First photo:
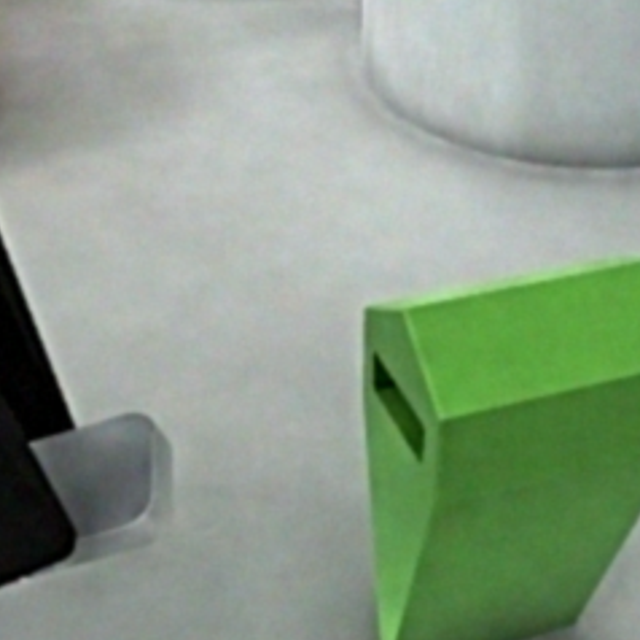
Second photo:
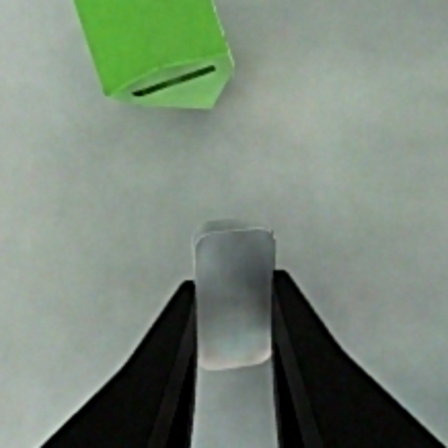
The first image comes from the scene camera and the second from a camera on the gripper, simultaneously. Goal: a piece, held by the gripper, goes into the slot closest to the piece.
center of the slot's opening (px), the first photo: [397, 406]
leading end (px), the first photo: [164, 471]
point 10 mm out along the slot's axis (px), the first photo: [328, 422]
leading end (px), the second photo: [233, 223]
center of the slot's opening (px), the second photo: [174, 81]
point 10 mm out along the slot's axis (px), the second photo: [189, 125]
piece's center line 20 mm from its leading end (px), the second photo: [233, 302]
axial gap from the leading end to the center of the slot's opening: 33.0 mm
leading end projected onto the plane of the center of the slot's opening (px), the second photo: [184, 78]
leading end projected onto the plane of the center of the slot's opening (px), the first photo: [403, 415]

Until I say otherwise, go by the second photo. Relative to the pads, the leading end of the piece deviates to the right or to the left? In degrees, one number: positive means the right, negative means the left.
0

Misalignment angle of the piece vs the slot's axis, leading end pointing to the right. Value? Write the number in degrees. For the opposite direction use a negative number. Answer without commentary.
16

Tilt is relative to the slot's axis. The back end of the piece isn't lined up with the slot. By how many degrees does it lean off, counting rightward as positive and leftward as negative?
-16°

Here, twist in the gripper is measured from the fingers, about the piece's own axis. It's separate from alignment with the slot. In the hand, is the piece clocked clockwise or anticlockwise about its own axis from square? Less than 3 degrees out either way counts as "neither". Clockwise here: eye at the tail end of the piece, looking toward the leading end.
clockwise

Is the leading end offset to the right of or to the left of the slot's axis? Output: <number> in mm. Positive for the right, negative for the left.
2.2

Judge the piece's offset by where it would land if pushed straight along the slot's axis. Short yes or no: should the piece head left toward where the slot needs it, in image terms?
Yes

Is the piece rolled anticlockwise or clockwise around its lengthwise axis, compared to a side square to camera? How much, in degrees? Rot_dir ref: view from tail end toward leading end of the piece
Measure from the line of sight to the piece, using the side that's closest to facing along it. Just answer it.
clockwise, 9 degrees

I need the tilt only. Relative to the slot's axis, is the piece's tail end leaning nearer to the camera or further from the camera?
further

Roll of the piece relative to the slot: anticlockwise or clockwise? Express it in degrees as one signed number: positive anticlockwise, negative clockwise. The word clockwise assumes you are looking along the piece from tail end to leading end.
-10

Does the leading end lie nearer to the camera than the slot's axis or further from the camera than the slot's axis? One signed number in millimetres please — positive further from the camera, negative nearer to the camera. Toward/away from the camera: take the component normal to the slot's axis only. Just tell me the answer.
-0.4
